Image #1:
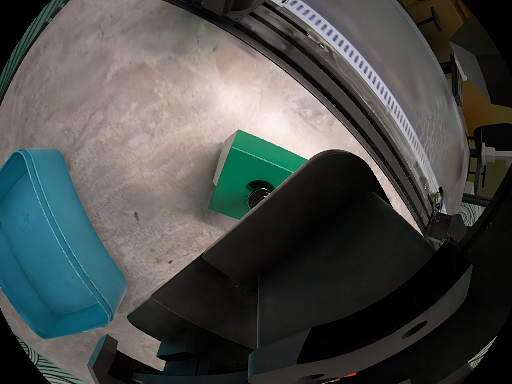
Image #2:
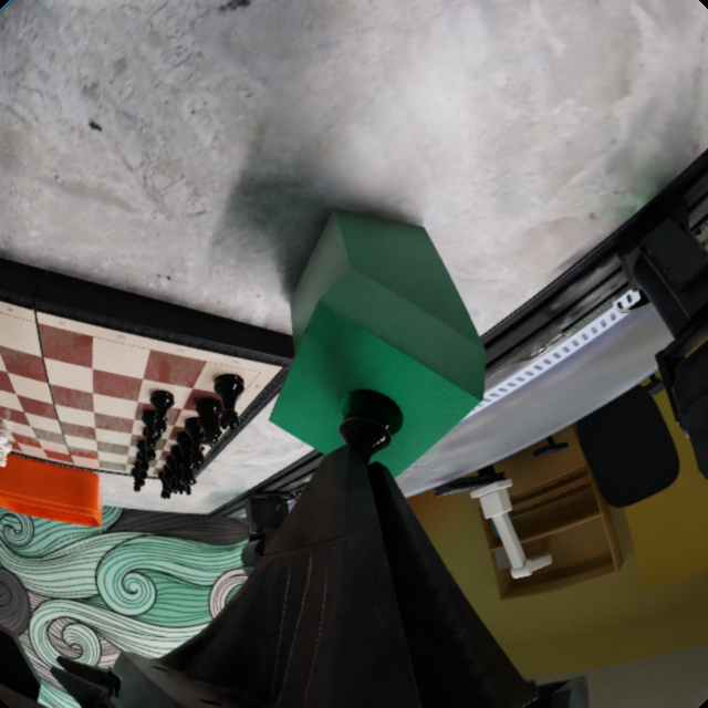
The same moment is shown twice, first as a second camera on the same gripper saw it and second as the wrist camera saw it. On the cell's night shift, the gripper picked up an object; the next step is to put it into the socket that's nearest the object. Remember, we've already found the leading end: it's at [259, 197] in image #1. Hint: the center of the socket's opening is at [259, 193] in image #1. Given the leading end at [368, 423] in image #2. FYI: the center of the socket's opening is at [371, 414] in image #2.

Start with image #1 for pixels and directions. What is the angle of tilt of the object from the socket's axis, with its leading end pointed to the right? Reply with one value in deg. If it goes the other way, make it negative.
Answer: -16
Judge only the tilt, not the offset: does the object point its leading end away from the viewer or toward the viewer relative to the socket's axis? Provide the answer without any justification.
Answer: away
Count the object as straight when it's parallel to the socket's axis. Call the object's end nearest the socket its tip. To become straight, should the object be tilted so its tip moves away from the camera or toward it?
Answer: It should be tilted so its tip moves toward the camera.
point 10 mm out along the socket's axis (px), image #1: [258, 204]
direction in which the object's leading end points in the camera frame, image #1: [-0.20, -0.57, 0.80]
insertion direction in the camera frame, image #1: [0.08, -0.63, 0.77]
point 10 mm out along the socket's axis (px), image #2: [361, 437]
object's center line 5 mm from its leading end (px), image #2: [364, 437]
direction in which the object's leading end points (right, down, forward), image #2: [0.26, -0.76, 0.60]
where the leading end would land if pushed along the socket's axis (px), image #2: [371, 415]
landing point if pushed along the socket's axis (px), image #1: [260, 193]
